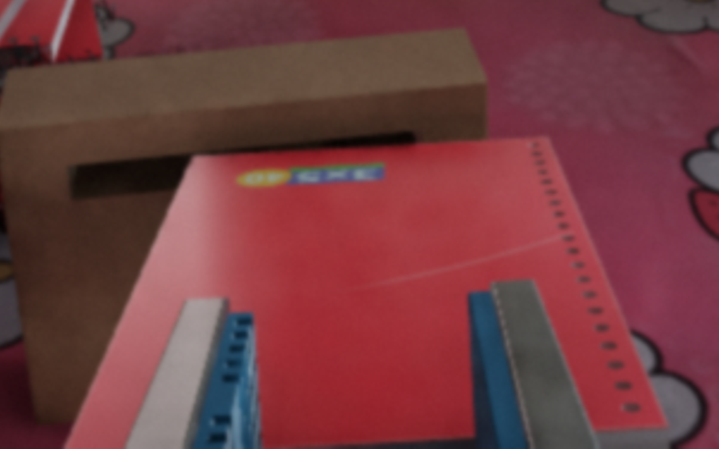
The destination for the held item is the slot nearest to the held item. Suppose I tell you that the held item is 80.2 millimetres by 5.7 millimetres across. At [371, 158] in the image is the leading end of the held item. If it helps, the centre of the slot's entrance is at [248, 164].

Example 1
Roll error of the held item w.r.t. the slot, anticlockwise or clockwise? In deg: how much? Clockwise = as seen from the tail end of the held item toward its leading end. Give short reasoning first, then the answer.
Across its leading end, its midline runs from [193, 168] to [548, 149]
Matched to the slot, that would run from [193, 168] to [548, 149]
So it's rolled about 0°
Final answer: 0°
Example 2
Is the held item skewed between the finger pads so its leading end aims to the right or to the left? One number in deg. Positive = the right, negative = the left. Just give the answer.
0
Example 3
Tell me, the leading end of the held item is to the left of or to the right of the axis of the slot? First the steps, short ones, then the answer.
Leading end at [371, 158], slot at [248, 164]
Gap along the axis ≈ 18.6 mm
Pushed straight in, it lands at [361, 118]
Its miss has a component of 118.4 px to the right
Scale that way ≈ 4.22 px/mm
Offset = 118.4 / 4.22 = 28.1 mm
Final answer: right
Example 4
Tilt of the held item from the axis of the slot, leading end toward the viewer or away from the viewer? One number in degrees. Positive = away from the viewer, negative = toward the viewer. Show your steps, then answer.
Leading end at [371, 158]
50 mm back along its center line: [369, 241]
If it were straight, that would be at [404, 295]
The difference has a component of 53.9 px toward the viewer
At about 4.42 px/mm, that's 53.9 / 4.42 = 12.2 mm
Its tail end leans asin(12.2 / 50) = 14° that way, so its leading end points away from the viewer
Final answer: +14
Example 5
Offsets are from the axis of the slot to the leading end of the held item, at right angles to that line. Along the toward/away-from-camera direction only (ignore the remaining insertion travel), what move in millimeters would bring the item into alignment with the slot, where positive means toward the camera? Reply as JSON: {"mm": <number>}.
{"mm": -7.2}
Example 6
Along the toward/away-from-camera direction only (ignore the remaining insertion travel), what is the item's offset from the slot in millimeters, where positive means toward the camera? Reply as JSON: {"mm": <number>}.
{"mm": 7.2}
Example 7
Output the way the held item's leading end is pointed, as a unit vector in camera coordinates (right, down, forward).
[-0.02, -0.10, 0.99]
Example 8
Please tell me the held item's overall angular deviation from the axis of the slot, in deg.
15°
